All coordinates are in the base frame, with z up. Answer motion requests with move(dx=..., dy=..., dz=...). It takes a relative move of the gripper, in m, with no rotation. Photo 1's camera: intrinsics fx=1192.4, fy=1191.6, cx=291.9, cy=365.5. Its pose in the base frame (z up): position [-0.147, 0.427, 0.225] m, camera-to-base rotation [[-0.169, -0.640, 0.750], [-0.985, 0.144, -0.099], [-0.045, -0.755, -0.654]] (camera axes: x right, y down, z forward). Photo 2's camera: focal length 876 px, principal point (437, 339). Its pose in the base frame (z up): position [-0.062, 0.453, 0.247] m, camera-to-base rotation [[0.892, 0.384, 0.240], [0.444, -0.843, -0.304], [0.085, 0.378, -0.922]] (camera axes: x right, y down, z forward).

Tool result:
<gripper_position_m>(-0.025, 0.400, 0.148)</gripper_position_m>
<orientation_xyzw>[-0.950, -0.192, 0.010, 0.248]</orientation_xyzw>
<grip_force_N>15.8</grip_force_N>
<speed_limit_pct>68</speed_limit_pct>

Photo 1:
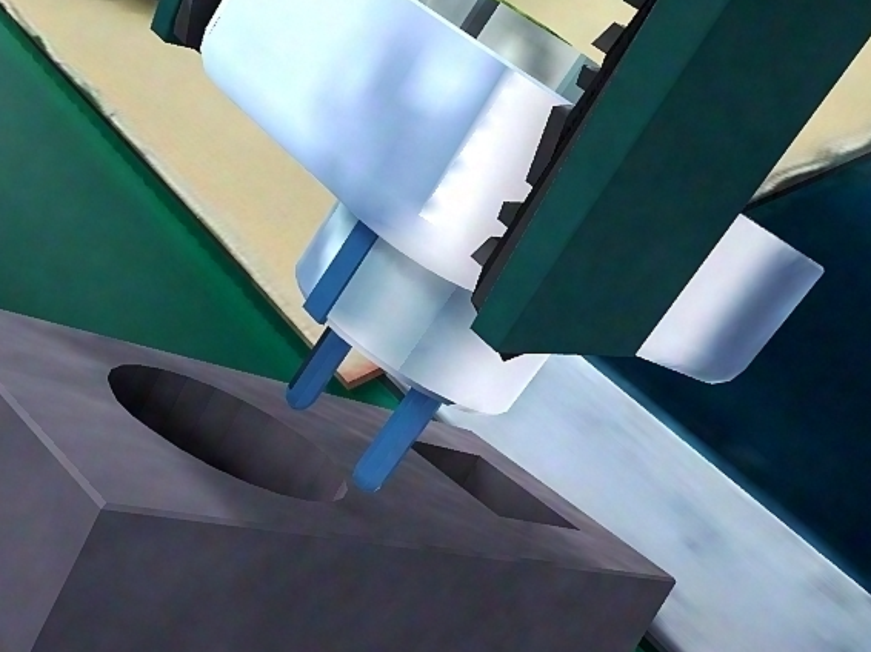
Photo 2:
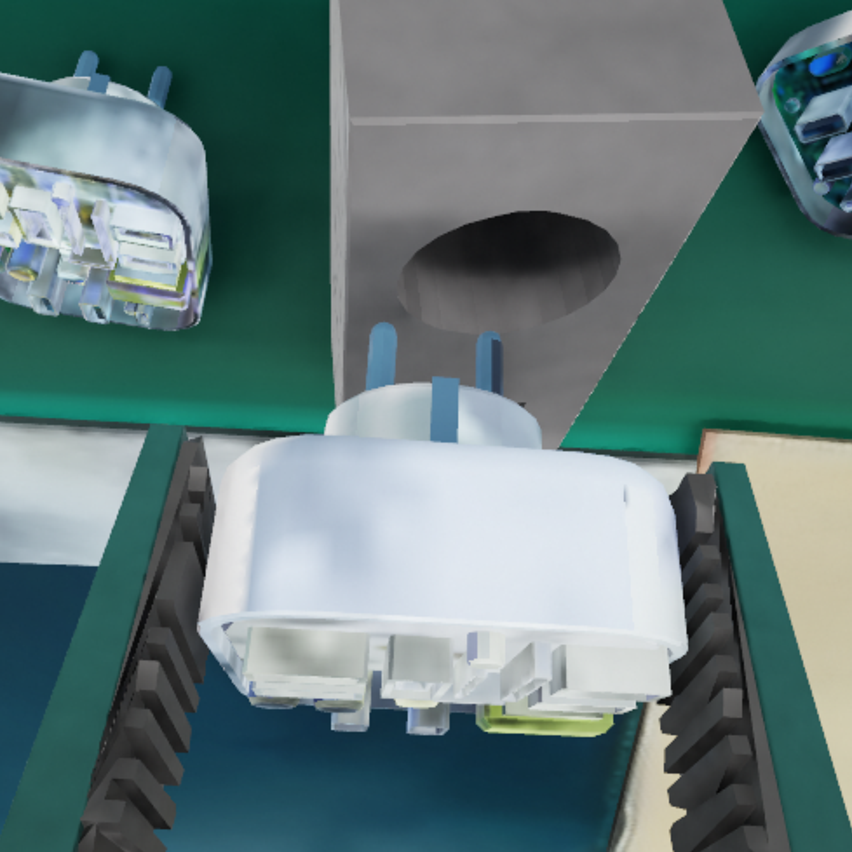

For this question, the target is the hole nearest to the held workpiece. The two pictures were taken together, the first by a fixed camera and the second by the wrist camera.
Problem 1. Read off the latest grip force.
15.8 N
